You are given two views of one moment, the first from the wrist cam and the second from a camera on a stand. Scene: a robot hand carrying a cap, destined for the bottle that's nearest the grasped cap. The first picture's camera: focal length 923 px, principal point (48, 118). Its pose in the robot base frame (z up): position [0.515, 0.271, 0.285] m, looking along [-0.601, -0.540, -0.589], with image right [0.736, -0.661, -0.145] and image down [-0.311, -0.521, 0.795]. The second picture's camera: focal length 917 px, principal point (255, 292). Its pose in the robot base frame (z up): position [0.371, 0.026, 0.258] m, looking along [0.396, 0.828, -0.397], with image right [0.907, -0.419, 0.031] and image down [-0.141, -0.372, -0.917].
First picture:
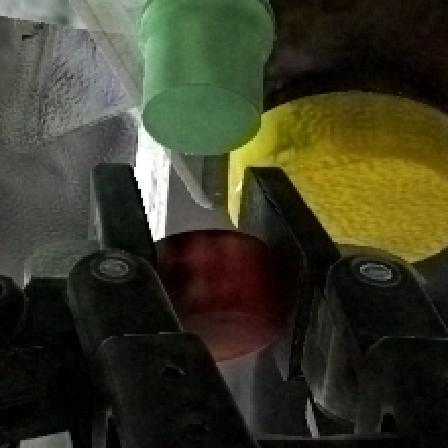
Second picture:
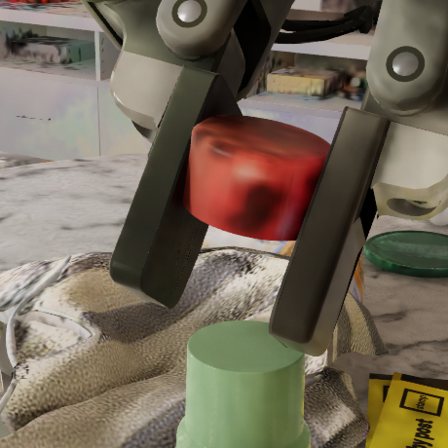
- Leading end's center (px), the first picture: (198, 263)
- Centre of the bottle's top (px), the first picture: (200, 121)
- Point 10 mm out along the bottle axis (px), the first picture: (197, 167)
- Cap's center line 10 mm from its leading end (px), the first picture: (206, 319)
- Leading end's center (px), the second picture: (252, 212)
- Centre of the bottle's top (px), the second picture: (246, 344)
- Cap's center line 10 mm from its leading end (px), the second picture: (264, 155)
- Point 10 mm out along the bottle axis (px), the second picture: (248, 294)
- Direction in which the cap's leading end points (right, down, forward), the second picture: [-0.20, 0.88, 0.43]
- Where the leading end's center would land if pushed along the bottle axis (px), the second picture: (248, 354)
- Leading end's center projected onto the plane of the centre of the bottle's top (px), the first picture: (205, 134)

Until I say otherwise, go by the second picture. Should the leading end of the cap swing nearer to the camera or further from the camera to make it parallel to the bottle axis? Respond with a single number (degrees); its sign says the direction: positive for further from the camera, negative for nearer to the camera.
-3

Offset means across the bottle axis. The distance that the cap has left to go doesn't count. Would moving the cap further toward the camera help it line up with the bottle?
No

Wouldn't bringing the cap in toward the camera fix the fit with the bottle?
No

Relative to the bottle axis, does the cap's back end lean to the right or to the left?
Right

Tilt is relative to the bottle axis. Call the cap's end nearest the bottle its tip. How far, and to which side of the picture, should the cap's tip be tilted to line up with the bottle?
10° to the right
